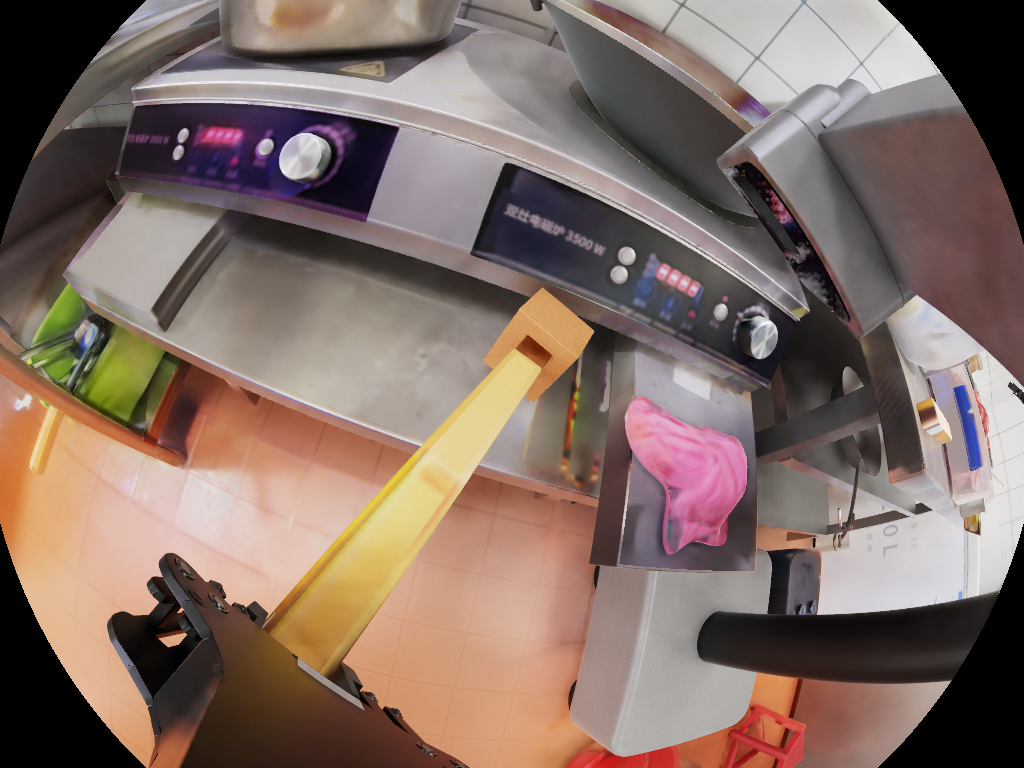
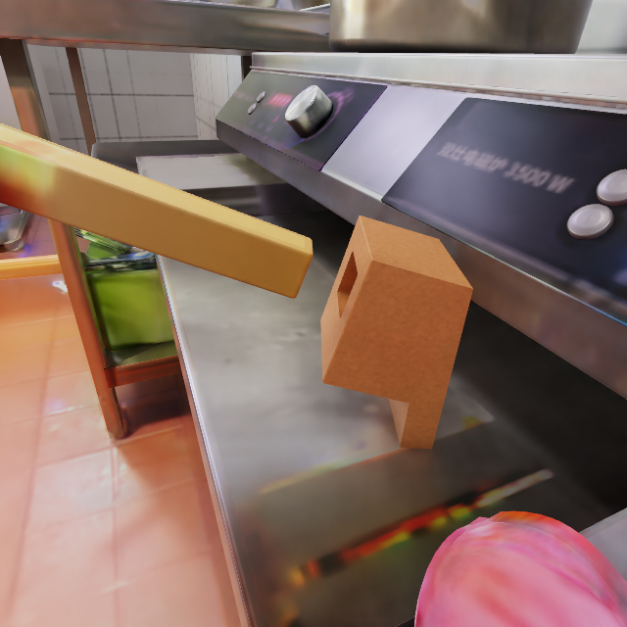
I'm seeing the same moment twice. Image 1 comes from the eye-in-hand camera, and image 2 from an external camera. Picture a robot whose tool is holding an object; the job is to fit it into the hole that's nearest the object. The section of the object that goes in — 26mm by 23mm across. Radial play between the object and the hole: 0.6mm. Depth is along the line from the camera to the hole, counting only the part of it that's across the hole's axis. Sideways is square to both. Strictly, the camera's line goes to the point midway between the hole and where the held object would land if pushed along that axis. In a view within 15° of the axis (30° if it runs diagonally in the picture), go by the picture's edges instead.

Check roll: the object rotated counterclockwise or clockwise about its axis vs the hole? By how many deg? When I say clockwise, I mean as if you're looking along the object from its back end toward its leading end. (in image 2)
5° counterclockwise

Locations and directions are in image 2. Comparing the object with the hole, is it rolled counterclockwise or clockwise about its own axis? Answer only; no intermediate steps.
counterclockwise

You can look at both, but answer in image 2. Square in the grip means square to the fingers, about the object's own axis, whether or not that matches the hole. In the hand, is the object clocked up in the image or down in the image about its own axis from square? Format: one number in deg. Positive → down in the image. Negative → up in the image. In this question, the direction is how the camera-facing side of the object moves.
-13

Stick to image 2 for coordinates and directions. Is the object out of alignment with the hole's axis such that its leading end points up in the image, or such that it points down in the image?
down

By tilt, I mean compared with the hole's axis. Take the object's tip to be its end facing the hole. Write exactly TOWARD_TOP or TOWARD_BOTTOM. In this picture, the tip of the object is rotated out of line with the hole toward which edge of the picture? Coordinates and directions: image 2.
TOWARD_BOTTOM

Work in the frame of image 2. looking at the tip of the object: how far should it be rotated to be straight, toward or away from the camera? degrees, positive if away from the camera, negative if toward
-2°

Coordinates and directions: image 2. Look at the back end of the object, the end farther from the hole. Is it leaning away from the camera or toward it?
Toward it
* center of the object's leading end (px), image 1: [521, 367]
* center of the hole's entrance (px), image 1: [532, 355]
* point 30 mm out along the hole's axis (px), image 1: [515, 376]
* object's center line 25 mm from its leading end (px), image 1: [506, 386]
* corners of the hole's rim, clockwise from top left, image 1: [526, 333], [555, 357], [538, 375], [511, 352]
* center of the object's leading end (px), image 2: [305, 268]
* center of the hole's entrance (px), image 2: [346, 283]
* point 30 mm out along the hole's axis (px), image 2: [284, 267]
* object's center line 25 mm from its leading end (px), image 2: [253, 250]
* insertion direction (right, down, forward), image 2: [0.96, 0.25, 0.15]
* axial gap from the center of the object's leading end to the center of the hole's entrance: 0.021 m
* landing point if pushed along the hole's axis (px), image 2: [347, 280]
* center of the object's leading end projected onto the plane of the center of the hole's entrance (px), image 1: [533, 353]
